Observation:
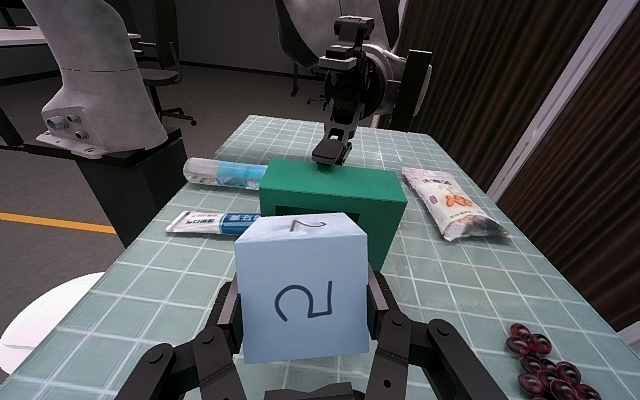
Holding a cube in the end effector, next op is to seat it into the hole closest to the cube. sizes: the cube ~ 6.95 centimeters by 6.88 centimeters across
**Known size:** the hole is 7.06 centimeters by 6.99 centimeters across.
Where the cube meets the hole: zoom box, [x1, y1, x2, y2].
[200, 150, 420, 370]
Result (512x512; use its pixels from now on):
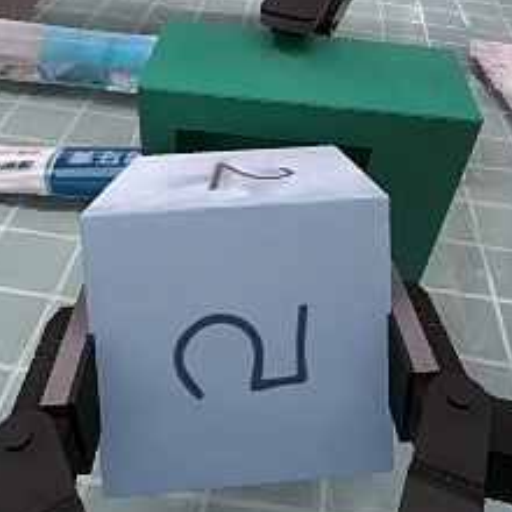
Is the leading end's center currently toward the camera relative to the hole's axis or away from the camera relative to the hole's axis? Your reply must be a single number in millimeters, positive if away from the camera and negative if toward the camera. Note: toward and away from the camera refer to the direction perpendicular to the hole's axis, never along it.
-3
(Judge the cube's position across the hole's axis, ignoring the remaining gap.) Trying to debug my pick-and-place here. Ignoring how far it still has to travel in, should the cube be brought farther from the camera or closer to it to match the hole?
Farther
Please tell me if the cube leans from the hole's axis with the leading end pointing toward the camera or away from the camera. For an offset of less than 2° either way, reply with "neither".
Away
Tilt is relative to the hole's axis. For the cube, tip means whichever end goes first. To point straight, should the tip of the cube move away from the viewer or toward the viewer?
toward
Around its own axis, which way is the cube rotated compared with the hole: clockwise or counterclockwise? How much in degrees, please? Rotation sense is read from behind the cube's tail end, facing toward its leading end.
7° counterclockwise
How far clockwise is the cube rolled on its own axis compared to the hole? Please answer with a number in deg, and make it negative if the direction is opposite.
-7
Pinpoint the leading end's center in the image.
[242, 245]
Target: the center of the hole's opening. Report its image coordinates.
[266, 207]
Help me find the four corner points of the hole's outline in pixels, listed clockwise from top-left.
[175, 128], [372, 147], [341, 271], [178, 256]
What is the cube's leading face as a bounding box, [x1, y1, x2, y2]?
[136, 144, 341, 344]
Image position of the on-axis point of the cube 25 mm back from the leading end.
[242, 272]
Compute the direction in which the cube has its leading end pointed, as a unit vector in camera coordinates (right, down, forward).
[-0.07, -0.11, 0.99]
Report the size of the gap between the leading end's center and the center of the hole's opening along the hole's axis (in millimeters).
23
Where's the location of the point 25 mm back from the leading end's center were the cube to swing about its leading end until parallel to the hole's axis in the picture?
[234, 306]
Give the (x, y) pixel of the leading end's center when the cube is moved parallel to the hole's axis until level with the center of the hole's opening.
[247, 199]
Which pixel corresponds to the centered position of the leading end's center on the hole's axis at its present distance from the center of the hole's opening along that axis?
[262, 253]
